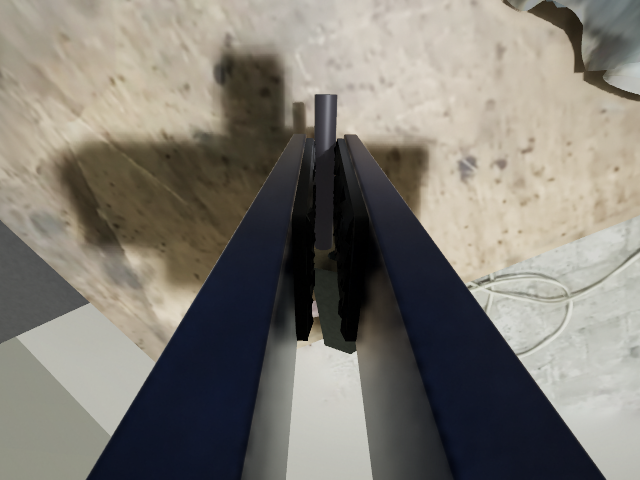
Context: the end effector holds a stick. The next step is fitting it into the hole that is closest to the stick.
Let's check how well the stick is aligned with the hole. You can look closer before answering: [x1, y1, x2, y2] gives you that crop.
[230, 140, 380, 290]
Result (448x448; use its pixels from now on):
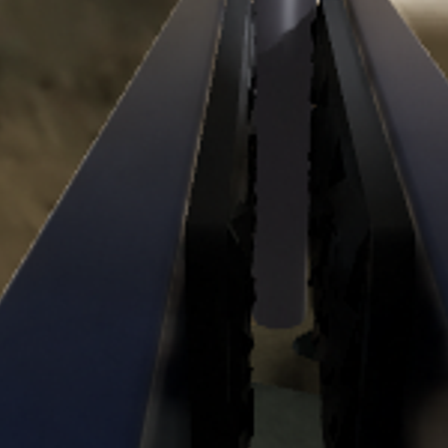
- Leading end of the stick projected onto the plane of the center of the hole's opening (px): [282, 339]
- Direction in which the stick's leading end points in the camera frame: [-0.01, 0.88, 0.47]
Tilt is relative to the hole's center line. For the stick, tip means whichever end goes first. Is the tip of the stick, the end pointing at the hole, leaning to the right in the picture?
No
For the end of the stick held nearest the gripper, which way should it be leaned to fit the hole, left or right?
left
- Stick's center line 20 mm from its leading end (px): [282, 142]
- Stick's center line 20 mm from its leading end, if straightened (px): [251, 143]
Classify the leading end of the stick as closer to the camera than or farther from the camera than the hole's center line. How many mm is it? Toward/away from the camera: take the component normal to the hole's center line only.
1.9 mm farther
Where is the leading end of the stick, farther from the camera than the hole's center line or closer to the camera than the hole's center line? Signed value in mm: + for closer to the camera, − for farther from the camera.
-1.9
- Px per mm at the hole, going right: 9.1
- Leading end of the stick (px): [278, 316]
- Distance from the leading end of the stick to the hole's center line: 4.6 mm
